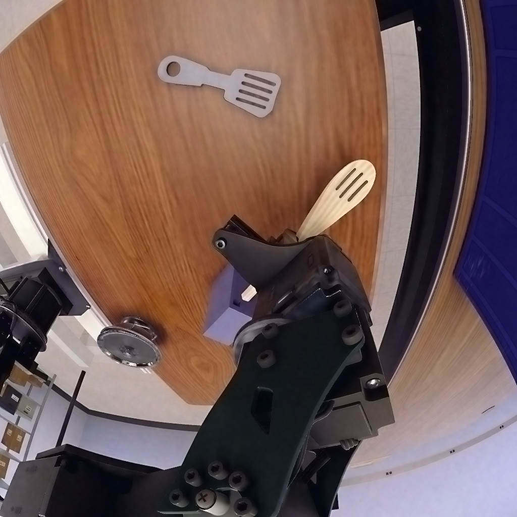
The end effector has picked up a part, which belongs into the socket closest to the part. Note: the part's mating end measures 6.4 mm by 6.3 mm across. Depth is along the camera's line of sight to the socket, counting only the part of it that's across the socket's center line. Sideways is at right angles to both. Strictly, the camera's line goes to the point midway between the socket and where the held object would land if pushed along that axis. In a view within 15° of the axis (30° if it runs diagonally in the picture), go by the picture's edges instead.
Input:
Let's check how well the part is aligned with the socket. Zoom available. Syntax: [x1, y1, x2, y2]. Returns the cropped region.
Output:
[190, 260, 290, 360]
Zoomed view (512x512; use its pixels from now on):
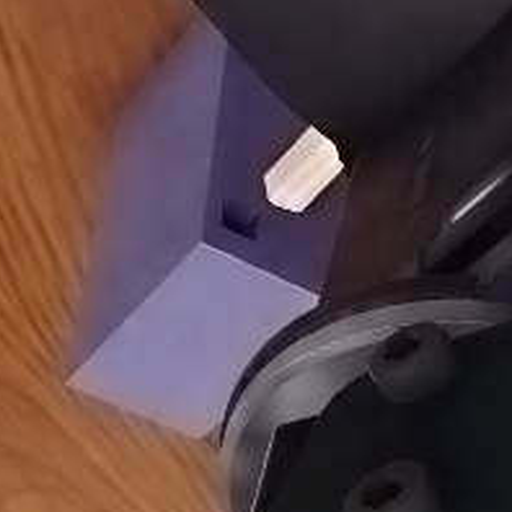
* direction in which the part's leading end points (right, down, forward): [-0.61, 0.68, 0.41]
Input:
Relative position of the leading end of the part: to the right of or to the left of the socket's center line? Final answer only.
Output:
right
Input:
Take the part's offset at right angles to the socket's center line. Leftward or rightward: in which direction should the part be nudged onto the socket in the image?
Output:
Leftward
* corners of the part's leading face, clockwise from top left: [262, 176], [293, 188], [297, 214], [267, 202]
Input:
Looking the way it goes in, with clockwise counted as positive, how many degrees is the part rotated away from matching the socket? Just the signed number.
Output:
-9
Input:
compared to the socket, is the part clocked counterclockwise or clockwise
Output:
counterclockwise
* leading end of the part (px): [280, 195]
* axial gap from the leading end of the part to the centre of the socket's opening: 9.7 mm
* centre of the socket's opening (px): [240, 218]
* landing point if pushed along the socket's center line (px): [248, 227]
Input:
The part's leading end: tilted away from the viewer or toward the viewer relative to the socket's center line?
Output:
toward
